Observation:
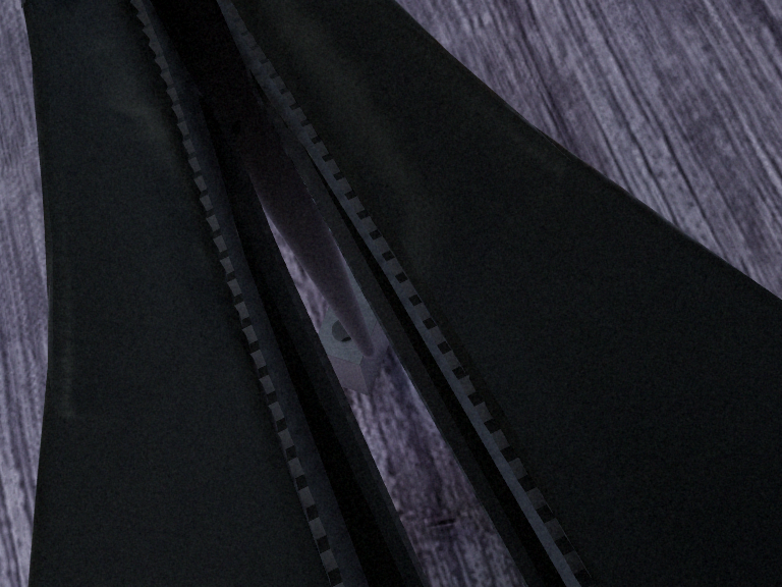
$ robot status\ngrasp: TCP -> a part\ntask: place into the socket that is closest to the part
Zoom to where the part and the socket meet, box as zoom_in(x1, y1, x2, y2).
zoom_in(300, 260, 440, 400)
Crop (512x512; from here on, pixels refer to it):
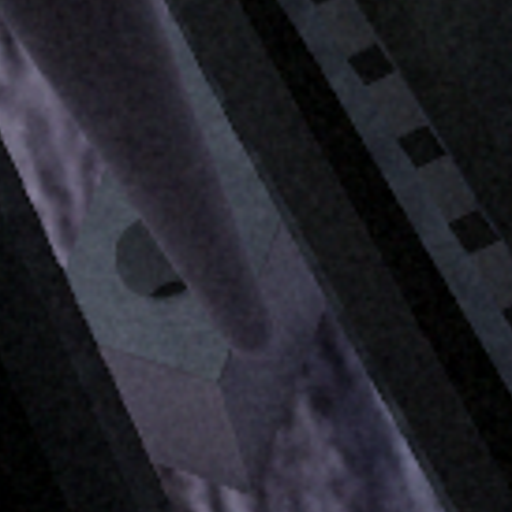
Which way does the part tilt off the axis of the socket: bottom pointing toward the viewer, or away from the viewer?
Away
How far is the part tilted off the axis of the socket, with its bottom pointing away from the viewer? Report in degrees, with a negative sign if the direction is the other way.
+9
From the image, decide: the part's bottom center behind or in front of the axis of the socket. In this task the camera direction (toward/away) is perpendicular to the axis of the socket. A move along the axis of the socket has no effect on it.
In front
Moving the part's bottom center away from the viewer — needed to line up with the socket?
Yes
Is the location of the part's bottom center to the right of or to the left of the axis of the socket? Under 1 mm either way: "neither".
Right
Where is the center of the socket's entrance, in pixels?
x=159, y=255
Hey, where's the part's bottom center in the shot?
x=255, y=342
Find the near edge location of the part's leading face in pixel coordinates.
x=262, y=365
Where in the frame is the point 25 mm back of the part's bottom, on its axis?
x=228, y=289
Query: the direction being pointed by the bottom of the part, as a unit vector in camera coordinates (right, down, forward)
[0.05, 0.21, 0.98]
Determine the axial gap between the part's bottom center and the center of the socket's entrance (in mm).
1
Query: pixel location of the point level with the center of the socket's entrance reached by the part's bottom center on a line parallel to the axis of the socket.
x=256, y=344
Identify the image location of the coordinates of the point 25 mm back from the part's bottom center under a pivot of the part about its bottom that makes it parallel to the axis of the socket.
x=226, y=233
